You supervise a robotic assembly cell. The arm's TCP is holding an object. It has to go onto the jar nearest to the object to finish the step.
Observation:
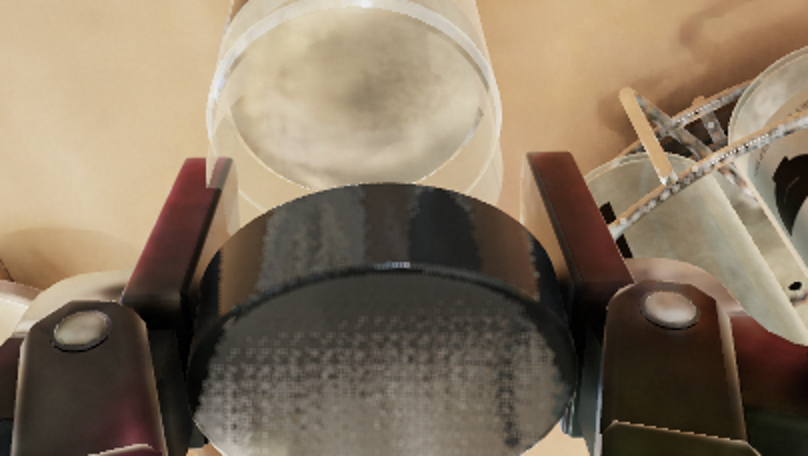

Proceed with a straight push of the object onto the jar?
No. Tilt the object's back end 3.8° closer to the camera, pivoting on its leading end. Move the object 2 mm left and 8 mm closer to the camera. Then guide it straight on.
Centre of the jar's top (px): (355,183)
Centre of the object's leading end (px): (378,312)
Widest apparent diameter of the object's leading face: 361 px
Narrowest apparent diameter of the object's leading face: 231 px
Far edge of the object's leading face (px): (381,413)
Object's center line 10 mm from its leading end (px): (382,381)
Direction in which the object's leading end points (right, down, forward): [-0.05, -0.64, 0.77]
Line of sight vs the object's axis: 51.2°
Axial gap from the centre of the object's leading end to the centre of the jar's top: 15 mm
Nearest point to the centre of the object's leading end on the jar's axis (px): (357,264)
